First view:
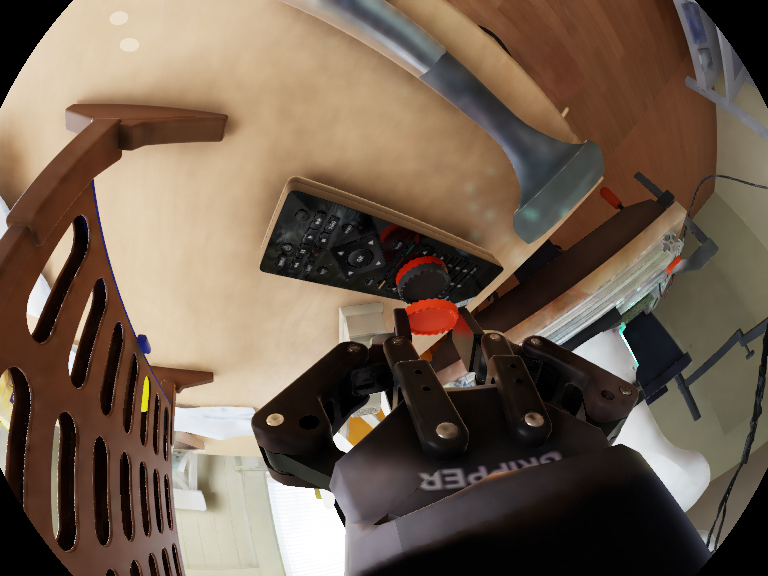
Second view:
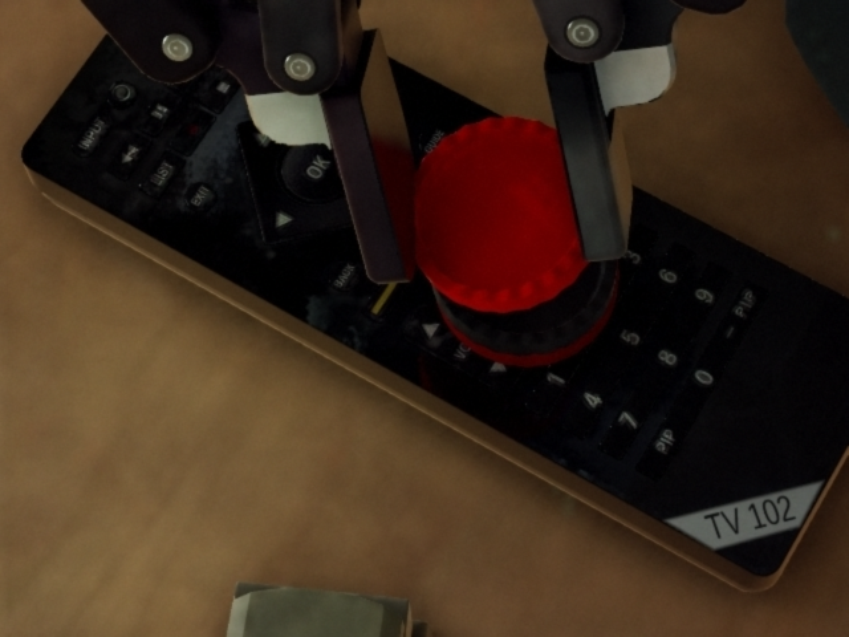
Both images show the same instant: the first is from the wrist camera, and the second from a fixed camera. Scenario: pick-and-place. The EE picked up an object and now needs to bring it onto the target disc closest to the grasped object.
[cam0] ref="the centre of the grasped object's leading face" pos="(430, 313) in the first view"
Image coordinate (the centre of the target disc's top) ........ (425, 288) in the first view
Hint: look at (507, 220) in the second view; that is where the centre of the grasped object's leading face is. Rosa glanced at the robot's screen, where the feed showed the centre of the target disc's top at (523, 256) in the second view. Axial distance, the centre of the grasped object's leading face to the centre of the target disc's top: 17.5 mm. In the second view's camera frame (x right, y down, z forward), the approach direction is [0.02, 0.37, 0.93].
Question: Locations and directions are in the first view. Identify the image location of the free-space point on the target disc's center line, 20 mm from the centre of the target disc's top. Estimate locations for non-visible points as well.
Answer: (436, 315)
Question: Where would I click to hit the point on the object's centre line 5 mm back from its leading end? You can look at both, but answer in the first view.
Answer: (430, 321)
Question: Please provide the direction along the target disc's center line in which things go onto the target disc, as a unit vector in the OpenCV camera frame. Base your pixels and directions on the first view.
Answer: [-0.24, -0.75, 0.62]
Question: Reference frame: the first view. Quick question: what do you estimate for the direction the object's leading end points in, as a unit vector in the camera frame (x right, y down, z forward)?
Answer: [-0.02, -0.81, 0.58]
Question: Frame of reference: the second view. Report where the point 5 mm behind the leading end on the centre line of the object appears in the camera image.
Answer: (500, 210)
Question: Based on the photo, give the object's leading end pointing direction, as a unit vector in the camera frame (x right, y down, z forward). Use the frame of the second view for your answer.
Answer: [0.24, 0.30, 0.92]
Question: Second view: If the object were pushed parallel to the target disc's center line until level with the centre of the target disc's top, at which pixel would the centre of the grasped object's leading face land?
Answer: (505, 262)
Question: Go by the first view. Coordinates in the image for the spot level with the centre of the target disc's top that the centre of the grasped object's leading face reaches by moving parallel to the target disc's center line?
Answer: (420, 290)
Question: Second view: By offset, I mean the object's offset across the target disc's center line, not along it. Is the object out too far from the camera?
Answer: No
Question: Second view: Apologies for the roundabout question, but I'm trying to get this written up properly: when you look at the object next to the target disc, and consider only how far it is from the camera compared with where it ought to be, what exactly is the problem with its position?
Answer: It's too close to the camera
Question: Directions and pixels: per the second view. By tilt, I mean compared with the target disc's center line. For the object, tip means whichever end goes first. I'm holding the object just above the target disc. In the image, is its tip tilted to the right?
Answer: Yes
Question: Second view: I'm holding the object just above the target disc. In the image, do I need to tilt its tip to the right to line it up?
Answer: No
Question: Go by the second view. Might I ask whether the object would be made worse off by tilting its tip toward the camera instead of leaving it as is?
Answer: No
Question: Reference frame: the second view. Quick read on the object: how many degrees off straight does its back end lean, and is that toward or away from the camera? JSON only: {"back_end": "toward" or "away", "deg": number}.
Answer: {"back_end": "toward", "deg": 5}
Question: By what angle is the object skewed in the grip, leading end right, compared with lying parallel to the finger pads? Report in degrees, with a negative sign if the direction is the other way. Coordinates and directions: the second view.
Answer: 0
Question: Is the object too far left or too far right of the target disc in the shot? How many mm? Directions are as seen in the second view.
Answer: Left, 3.1 mm
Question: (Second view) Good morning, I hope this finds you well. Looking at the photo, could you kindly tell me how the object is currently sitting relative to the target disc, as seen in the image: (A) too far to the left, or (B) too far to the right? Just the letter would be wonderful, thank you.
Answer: A
